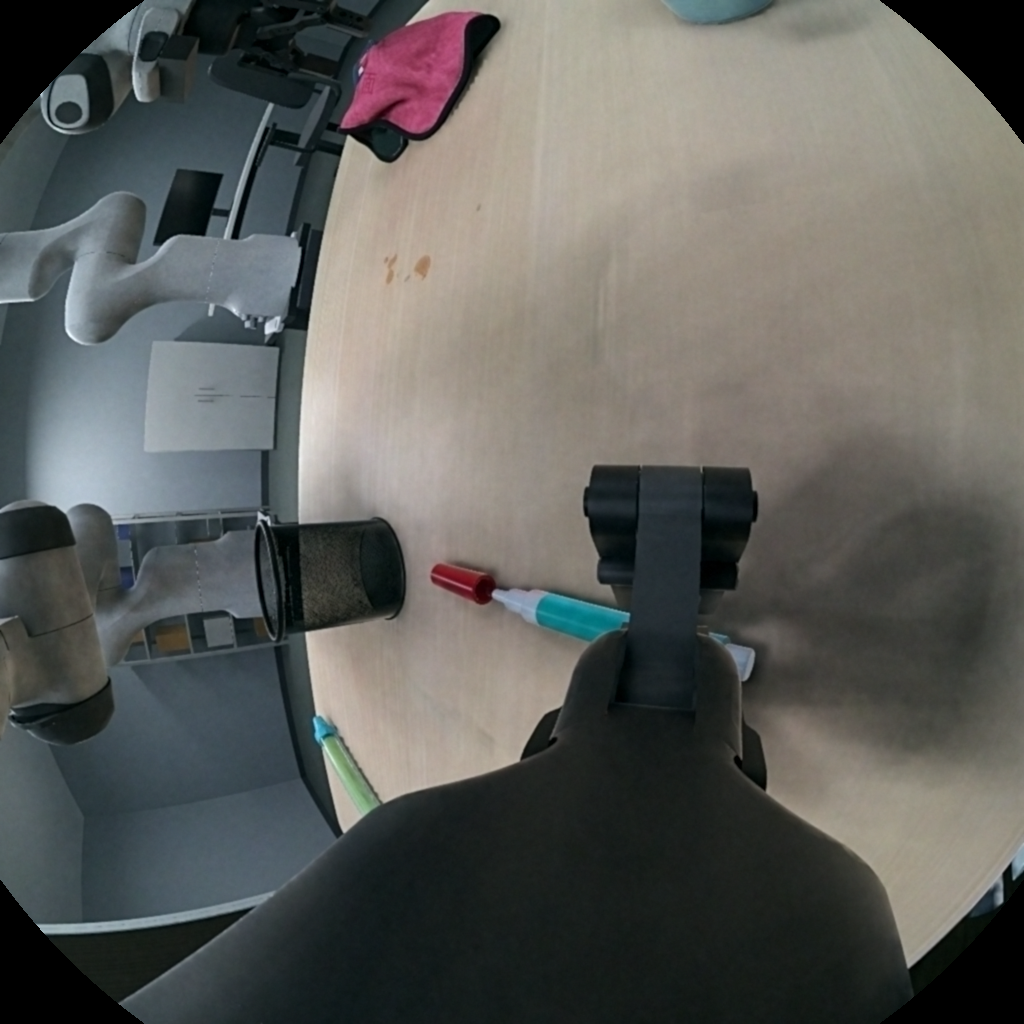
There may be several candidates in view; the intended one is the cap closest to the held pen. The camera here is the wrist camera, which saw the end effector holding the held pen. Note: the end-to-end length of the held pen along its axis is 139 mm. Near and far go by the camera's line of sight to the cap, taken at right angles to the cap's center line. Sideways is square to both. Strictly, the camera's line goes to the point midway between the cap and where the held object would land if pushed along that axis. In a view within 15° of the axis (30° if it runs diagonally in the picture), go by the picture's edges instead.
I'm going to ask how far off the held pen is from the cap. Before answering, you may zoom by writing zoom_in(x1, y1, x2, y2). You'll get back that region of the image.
zoom_in(440, 530, 540, 630)
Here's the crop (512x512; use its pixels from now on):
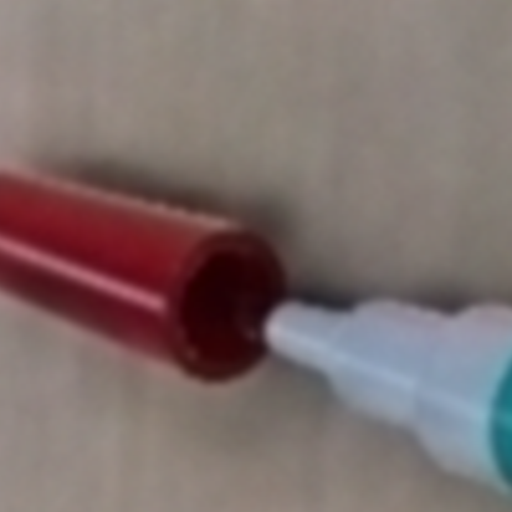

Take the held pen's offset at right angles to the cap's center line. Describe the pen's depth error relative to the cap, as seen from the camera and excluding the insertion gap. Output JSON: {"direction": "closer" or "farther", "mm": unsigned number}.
{"direction": "farther", "mm": 1.9}

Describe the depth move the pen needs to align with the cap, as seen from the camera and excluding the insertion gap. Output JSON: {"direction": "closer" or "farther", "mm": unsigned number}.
{"direction": "closer", "mm": 1.9}

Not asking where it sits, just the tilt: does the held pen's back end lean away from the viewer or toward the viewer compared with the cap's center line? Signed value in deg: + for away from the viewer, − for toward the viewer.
-1

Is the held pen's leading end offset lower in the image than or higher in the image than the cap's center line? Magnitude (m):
Lower, 0.0002 m

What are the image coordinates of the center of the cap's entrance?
(228, 307)

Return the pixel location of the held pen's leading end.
(242, 313)

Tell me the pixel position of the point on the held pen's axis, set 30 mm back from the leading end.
(443, 378)

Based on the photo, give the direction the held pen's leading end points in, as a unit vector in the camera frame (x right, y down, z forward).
[-0.67, -0.07, 0.74]

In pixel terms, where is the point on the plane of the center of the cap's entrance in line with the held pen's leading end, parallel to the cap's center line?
(241, 313)

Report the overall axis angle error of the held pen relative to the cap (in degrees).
1°
